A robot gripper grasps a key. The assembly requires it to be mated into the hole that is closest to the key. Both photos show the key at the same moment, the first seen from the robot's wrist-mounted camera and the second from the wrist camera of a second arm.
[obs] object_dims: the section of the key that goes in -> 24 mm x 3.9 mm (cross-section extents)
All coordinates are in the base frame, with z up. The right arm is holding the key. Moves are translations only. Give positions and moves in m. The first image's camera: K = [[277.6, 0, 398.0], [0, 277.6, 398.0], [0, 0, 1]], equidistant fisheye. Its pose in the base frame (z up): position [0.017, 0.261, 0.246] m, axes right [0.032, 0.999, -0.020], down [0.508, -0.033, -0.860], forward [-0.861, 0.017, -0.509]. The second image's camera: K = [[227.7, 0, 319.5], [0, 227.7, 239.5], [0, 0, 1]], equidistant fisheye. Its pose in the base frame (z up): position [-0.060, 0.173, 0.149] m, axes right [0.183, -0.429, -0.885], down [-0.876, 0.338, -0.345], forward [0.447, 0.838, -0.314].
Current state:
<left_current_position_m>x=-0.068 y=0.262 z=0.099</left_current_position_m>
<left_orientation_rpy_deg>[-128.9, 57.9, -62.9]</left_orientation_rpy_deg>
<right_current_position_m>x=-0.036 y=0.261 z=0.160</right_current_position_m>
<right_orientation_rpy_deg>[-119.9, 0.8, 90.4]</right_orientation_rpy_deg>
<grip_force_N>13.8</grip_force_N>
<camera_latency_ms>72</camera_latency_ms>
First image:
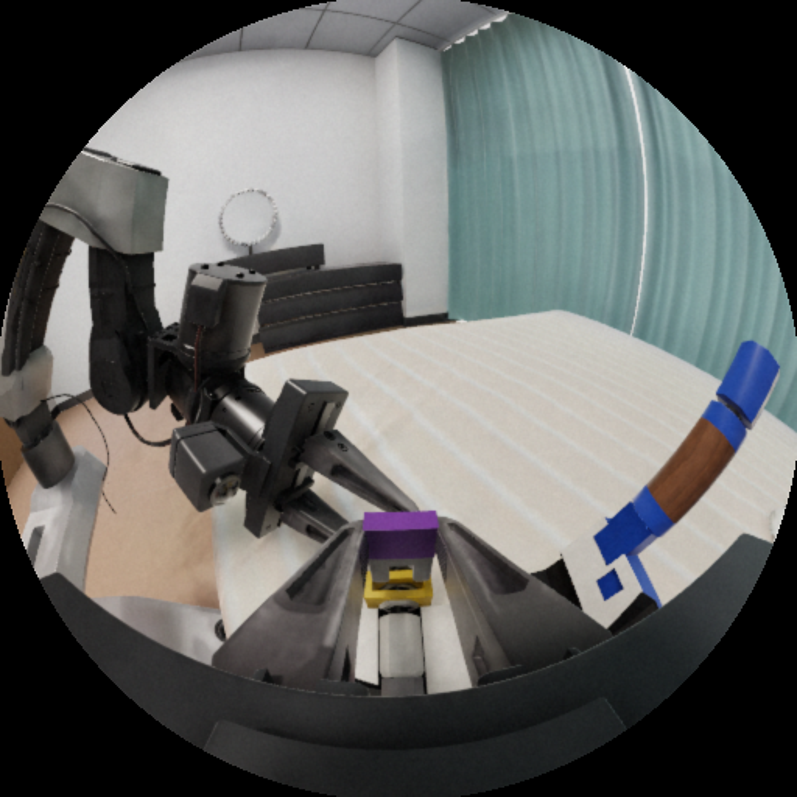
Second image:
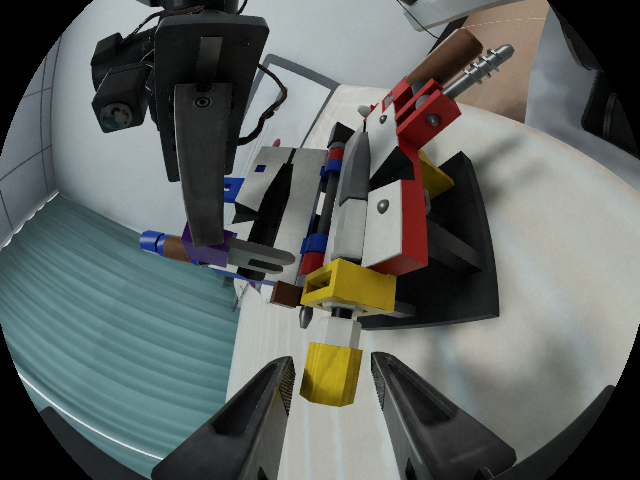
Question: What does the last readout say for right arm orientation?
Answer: [-119.9, 0.8, 90.4]

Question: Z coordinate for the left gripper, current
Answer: 0.099 m

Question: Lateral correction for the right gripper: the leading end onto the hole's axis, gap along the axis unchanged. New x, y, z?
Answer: x=-0.039 y=0.260 z=0.160
